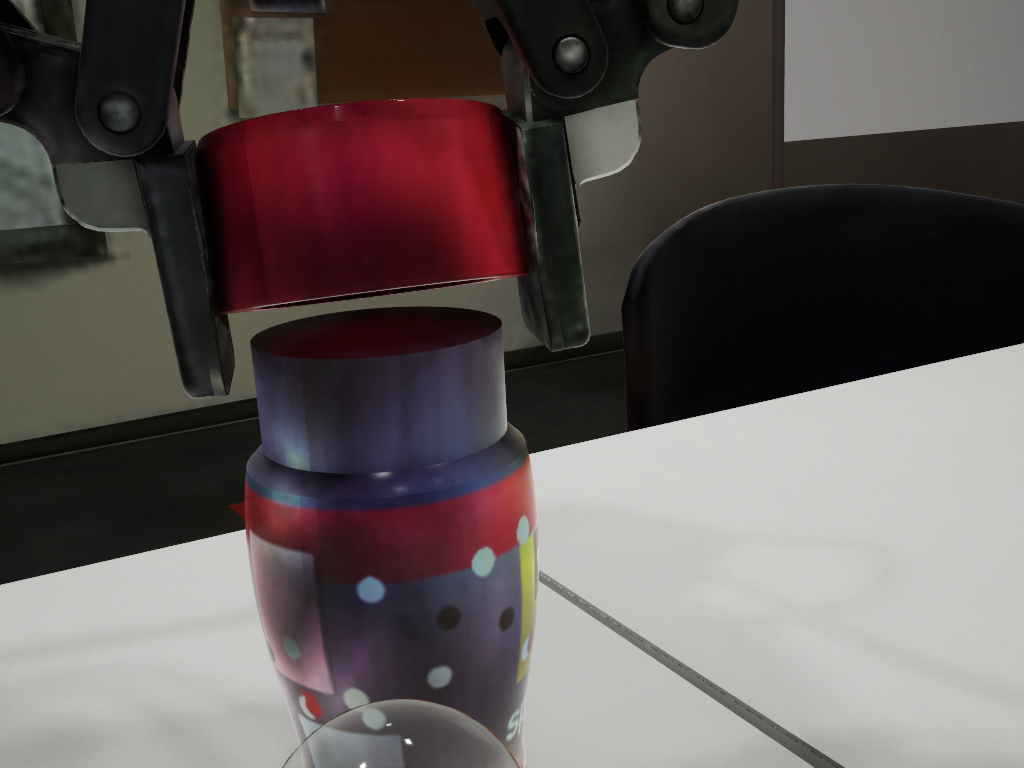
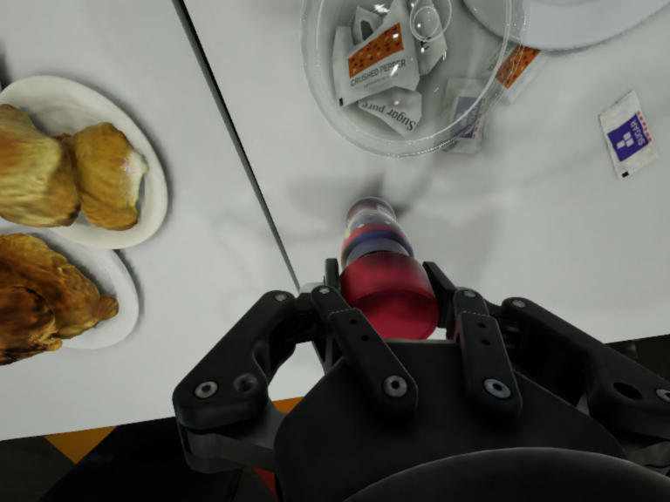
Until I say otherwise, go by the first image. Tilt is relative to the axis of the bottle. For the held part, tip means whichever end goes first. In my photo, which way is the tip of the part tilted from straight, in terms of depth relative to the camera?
Toward the camera
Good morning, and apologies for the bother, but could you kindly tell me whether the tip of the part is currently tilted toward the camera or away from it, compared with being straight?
Toward
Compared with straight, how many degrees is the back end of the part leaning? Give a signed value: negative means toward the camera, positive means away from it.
+10°
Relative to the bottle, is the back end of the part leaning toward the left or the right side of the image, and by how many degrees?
Toward the left side, 3 degrees
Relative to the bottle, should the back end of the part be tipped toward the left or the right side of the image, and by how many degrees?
Toward the right side, 3 degrees
